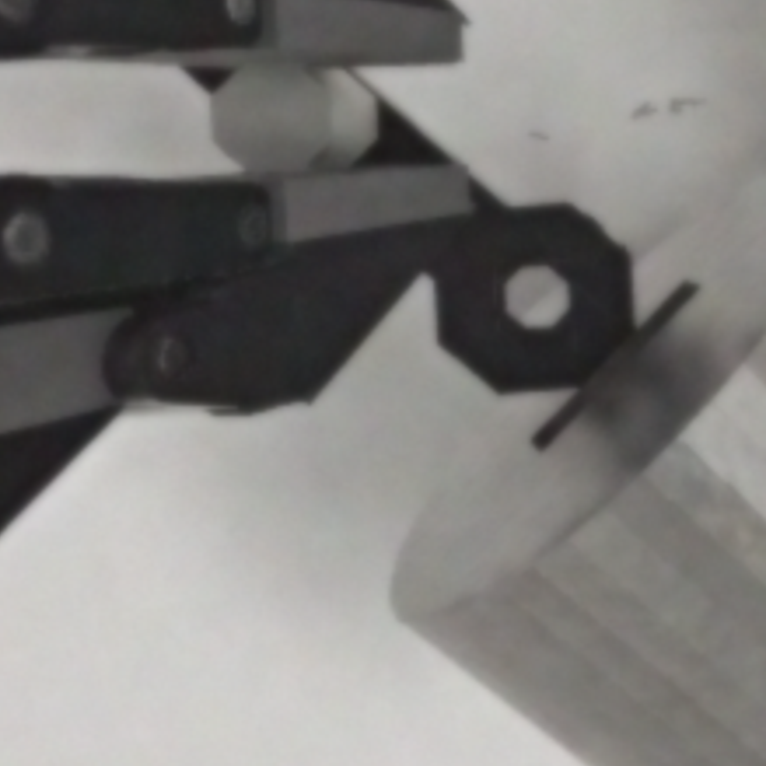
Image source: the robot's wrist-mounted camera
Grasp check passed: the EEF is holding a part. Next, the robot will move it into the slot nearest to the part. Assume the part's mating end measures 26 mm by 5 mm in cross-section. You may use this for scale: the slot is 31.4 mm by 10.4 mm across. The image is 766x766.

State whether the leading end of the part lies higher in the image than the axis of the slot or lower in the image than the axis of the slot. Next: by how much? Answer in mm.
Lower, 0.1 mm
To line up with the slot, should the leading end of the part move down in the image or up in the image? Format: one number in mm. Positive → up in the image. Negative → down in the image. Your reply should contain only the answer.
0.1
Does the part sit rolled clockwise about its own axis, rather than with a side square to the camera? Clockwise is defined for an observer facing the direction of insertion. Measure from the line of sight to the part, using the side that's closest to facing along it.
Yes
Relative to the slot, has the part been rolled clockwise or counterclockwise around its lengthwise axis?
Clockwise
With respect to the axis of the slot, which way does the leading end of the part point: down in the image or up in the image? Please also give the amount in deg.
Up, 2 degrees
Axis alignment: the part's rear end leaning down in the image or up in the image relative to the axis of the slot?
Down
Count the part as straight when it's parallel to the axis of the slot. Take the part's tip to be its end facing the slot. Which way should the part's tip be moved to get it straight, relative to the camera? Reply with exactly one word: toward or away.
away
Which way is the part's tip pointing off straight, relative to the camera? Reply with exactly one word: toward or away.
toward
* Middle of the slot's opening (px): (616, 362)
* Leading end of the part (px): (608, 357)
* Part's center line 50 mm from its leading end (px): (323, 114)
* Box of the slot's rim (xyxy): [529, 280, 702, 454]
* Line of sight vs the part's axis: 86 degrees
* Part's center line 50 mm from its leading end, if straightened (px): (329, 98)
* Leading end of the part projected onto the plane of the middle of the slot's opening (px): (618, 366)
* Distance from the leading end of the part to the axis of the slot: 2.2 mm
